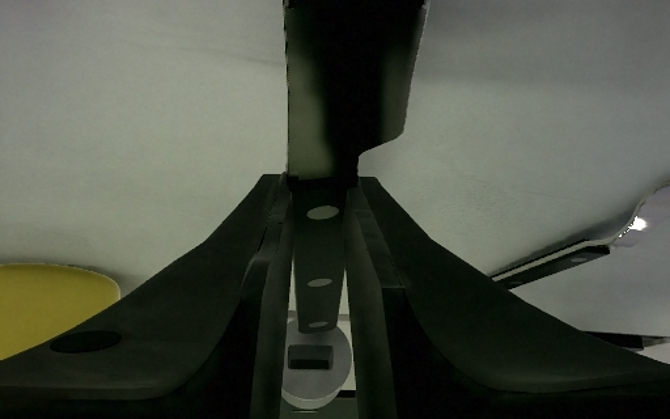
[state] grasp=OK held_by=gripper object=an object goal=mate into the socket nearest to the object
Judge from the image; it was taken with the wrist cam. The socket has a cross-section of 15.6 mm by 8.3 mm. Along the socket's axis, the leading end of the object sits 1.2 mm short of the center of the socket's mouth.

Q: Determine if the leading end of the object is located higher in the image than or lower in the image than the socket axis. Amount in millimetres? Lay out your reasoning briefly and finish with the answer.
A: Leading end at (316, 325), socket at (310, 357)
Gap along the axis ≈ 1.2 mm
Pushed straight in, it lands at (316, 326)
Its miss has a component of 30.9 px toward the top of the picture
Scale that way ≈ 2.93 px/mm
Offset = 30.9 / 2.93 = 10.5 mm
Answer: 10.5 mm higher
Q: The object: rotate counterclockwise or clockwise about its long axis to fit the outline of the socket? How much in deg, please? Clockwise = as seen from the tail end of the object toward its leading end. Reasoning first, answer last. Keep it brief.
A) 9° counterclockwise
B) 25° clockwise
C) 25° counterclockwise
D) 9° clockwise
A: Across its leading end, its midline runs from (304, 327) to (328, 324)
Matched to the socket, that would run from (304, 325) to (328, 325)
So it's rolled about 9° counterclockwise
Answer: D
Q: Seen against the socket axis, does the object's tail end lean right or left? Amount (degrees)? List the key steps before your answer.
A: Leading end at (316, 325)
50 mm back along its center line: (318, 281)
If it were straight, that would be at (320, 292)
The difference has a component of 2.1 px left
At about 3.64 px/mm, that's 2.1 / 3.64 = 0.6 mm
Its tail end leans asin(0.6 / 50) = 1° that way, so its leading end points right
Answer: 1° left
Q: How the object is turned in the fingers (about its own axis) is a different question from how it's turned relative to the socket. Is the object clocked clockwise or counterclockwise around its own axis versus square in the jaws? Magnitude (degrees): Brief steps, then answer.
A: Across its leading end, its midline runs from (304, 327) to (328, 324)
Square in the fingers, that would run from (304, 325) to (328, 325)
So it's rolled about 8° counterclockwise
Answer: 8° counterclockwise
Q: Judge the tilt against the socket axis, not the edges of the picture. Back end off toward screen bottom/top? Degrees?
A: Toward screen top, 3°
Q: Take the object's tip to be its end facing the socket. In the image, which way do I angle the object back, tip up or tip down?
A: Tip up
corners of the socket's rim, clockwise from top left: (288, 344), (333, 345), (333, 370), (287, 369)
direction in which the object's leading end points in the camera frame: [-0.04, 0.40, 0.91]
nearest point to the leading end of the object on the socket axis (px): (310, 356)
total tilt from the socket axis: 3°
